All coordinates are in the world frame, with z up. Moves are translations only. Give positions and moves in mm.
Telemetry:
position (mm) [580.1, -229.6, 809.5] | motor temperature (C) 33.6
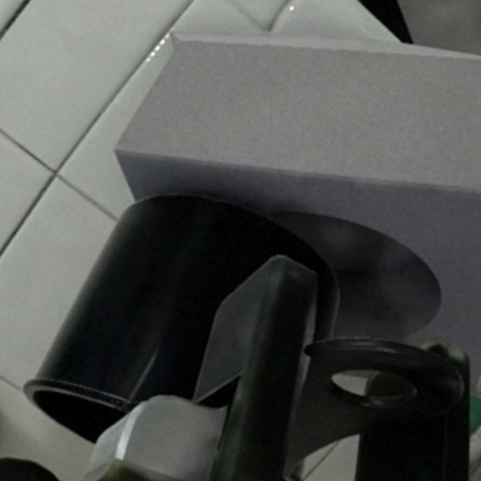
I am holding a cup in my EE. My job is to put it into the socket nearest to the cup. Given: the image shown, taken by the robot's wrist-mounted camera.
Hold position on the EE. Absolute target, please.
[580.1, -229.6, 809.5]
